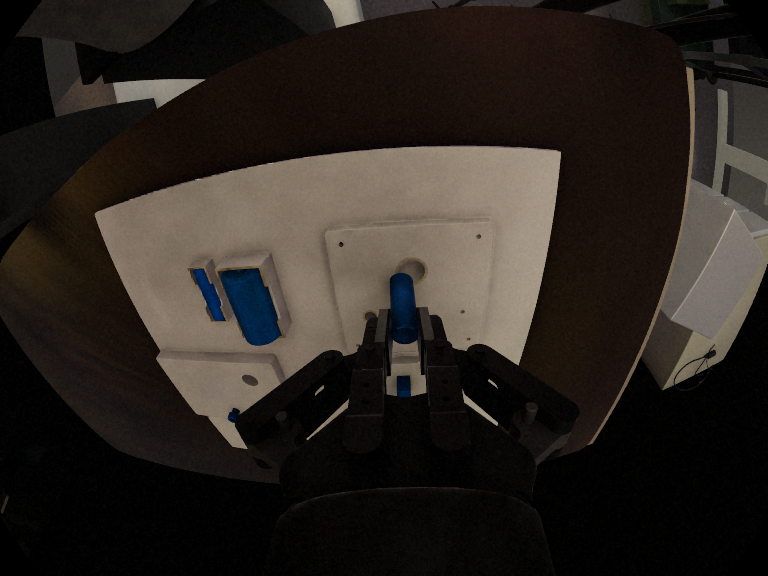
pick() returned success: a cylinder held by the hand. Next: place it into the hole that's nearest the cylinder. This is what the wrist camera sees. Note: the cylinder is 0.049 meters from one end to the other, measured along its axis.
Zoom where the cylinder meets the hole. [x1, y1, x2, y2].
[340, 240, 470, 370]
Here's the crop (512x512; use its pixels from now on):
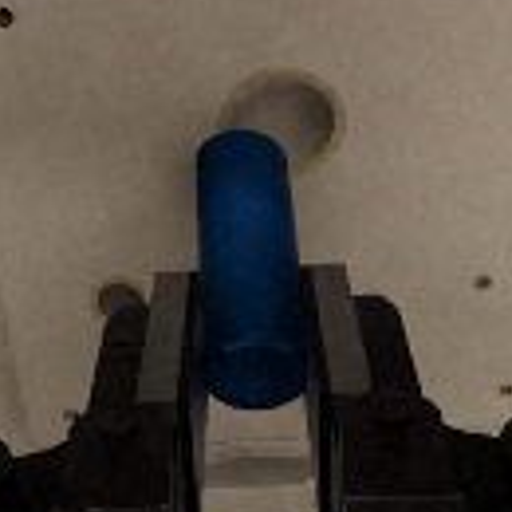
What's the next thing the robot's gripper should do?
Swing the cylinder's rear end 7° toward the camera, pivoting on its leading end. Shift the cylinder 7.5 mm right and 5.2 mm toward the camera. Then slide it straight in.
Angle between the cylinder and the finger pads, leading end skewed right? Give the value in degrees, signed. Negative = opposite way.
-1
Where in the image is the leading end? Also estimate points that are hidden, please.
(241, 161)
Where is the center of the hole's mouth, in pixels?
(281, 124)
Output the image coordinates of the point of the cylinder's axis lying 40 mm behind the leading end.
(253, 333)
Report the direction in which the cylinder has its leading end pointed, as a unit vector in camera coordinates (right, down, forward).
[-0.01, -0.66, 0.76]
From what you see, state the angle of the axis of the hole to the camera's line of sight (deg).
31°
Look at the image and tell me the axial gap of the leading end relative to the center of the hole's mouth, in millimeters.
2.7 mm
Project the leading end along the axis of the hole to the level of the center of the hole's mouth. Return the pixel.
(240, 153)
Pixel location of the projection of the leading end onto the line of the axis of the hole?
(282, 132)
